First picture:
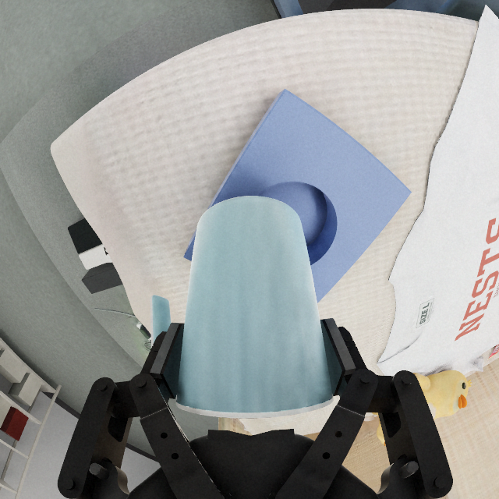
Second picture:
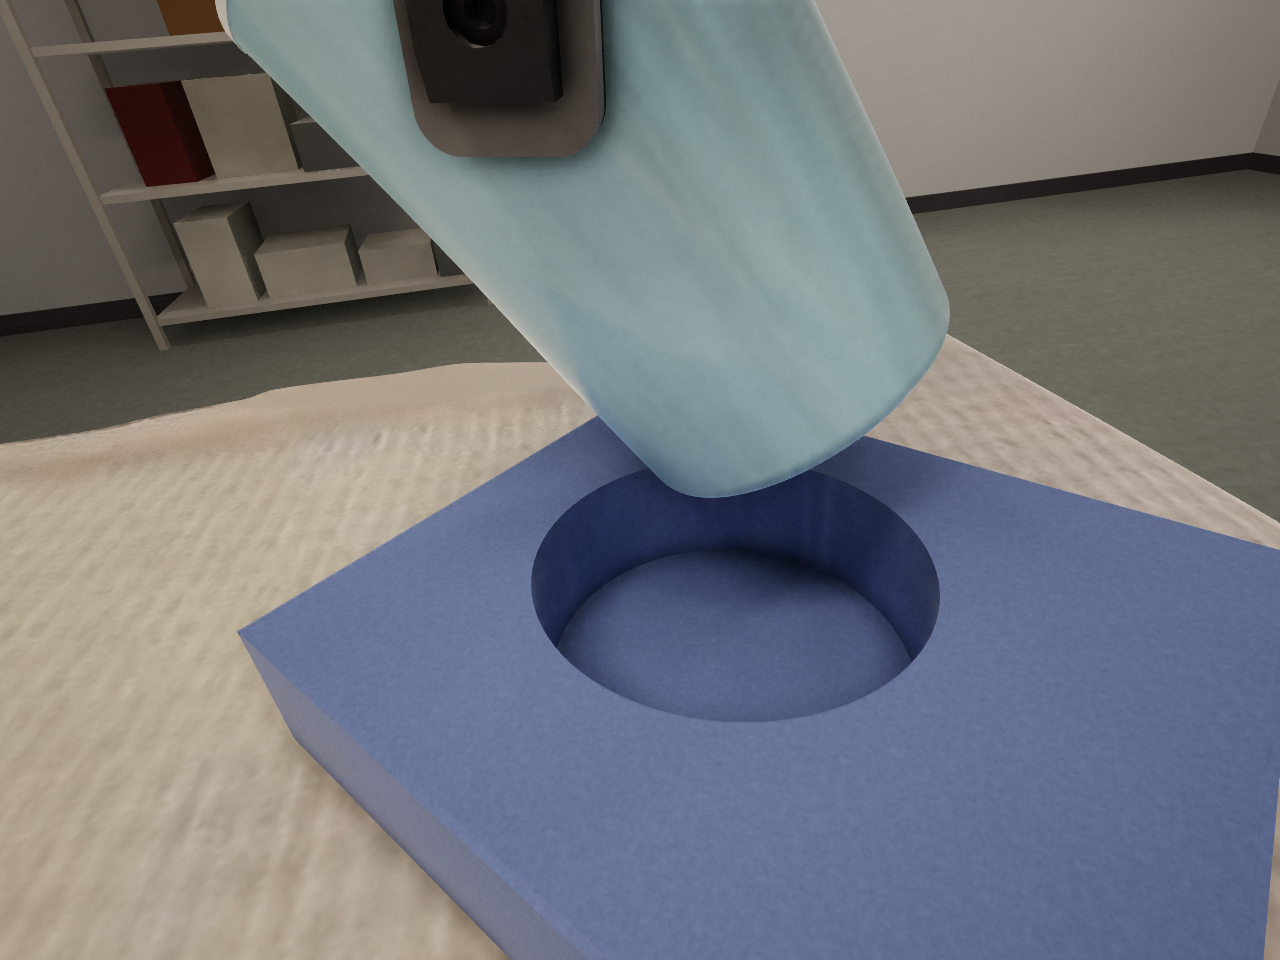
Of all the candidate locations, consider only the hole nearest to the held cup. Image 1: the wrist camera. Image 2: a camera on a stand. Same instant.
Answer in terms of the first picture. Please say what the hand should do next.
Swing the held cup's back end 5° to the right and 32° nearer to the camera, pivoting on its leading end. Shift the held cup 26 mm to the right and 19 mm further from the camera. Then slide it straight in.
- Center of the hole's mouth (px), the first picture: (289, 230)
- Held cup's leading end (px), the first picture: (248, 225)
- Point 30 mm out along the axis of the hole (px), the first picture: (296, 251)
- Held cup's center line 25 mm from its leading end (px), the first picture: (249, 261)
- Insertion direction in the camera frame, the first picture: [-0.01, -0.50, 0.87]
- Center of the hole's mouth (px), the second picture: (726, 559)
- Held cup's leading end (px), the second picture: (795, 394)
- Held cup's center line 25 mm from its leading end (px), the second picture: (729, 296)
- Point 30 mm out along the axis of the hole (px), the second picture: (725, 419)
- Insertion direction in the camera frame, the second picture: [0.07, 0.84, 0.54]
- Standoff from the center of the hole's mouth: 20 mm
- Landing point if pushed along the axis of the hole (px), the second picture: (791, 475)
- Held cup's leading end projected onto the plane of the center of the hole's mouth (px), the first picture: (248, 214)
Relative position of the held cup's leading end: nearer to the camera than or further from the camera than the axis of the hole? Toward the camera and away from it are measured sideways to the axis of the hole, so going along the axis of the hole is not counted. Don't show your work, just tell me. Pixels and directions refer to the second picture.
Further
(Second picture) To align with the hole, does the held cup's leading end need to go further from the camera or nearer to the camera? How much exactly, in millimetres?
30 mm nearer
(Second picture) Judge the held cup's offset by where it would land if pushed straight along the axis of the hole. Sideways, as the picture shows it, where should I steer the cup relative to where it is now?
Further left
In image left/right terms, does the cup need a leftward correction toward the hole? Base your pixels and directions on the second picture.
Yes
